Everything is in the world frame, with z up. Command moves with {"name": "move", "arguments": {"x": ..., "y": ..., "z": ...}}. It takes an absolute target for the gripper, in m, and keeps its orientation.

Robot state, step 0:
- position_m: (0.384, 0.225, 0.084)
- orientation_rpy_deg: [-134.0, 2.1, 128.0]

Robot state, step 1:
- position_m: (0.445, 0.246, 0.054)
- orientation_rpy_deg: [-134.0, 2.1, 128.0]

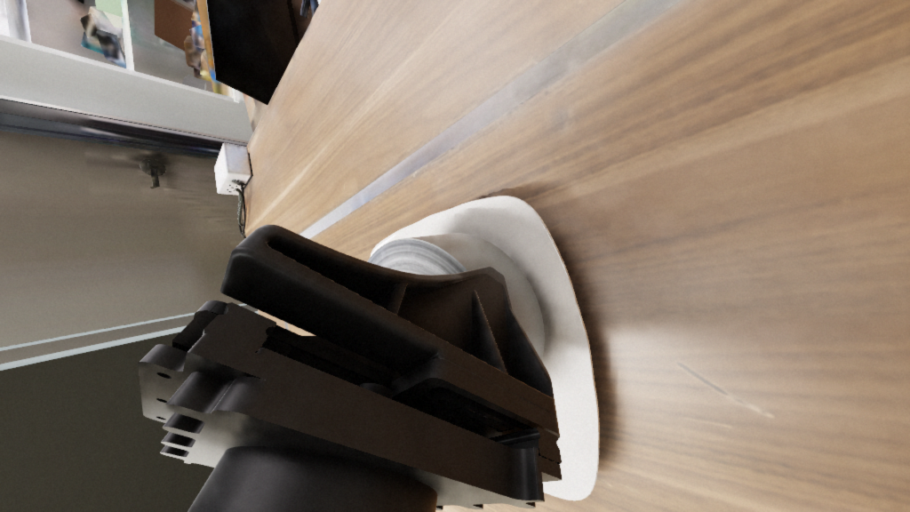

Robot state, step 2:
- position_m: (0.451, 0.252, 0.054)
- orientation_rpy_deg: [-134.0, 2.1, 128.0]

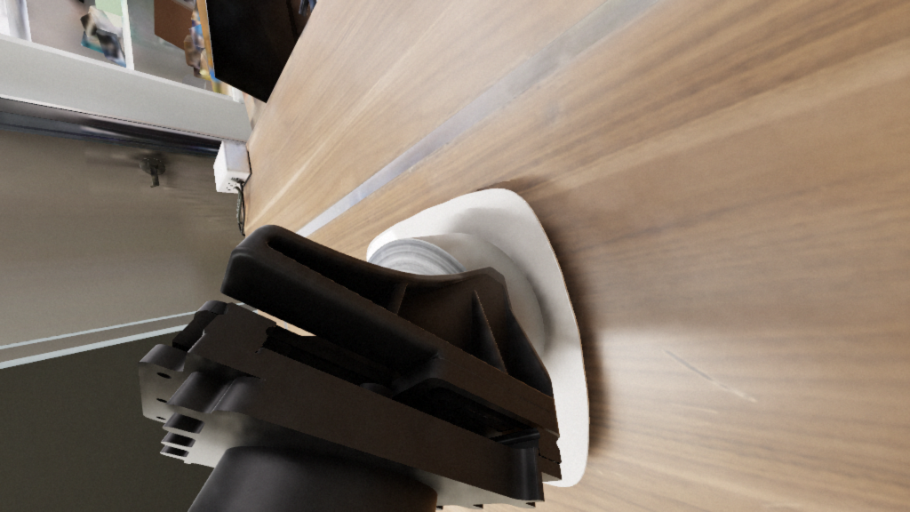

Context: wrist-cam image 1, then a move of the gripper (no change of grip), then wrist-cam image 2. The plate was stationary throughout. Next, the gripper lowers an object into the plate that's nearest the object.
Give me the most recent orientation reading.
[-134.0, 2.1, 128.0]
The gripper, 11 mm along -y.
{"name": "move", "arguments": {"x": 0.451, "y": 0.241, "z": 0.054}}
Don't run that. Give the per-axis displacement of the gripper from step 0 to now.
(0.067, 0.027, -0.030)
